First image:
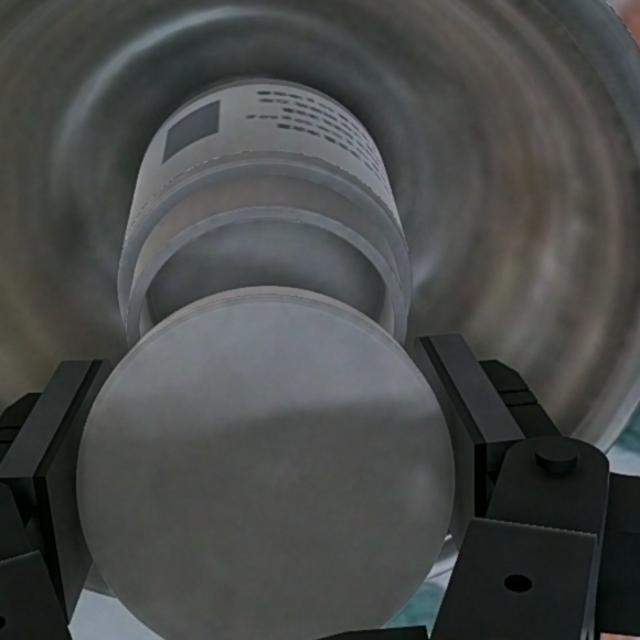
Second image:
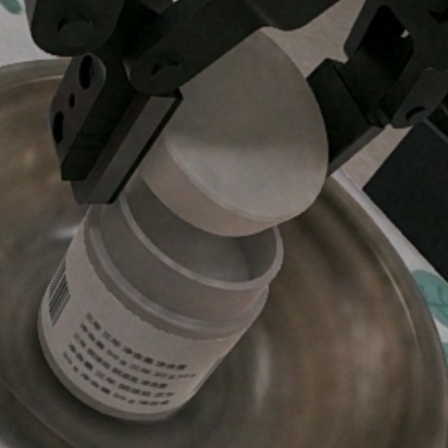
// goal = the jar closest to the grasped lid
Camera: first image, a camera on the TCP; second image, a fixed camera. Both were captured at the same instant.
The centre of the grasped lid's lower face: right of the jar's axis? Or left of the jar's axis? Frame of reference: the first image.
left

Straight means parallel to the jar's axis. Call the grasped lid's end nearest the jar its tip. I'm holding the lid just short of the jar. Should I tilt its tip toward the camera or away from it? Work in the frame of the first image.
Toward the camera.

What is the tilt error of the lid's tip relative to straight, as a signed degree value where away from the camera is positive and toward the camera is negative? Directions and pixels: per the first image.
+25°

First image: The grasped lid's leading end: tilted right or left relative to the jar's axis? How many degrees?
1 degree right

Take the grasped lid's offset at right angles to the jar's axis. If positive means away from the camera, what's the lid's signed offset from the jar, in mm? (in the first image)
+12.3 mm

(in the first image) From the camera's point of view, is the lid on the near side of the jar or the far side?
The far side.
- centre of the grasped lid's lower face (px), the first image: (268, 460)
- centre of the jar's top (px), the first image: (267, 332)
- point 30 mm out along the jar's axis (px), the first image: (272, 463)
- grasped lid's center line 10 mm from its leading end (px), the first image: (267, 479)
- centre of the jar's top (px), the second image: (203, 213)
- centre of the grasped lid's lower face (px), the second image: (214, 130)
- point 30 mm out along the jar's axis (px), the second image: (268, 114)
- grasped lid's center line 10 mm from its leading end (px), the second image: (240, 112)
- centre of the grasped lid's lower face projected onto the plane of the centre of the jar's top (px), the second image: (186, 175)
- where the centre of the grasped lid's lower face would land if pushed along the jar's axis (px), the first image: (266, 397)

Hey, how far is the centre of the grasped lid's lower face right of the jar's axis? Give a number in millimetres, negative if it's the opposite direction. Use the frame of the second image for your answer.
-8.2
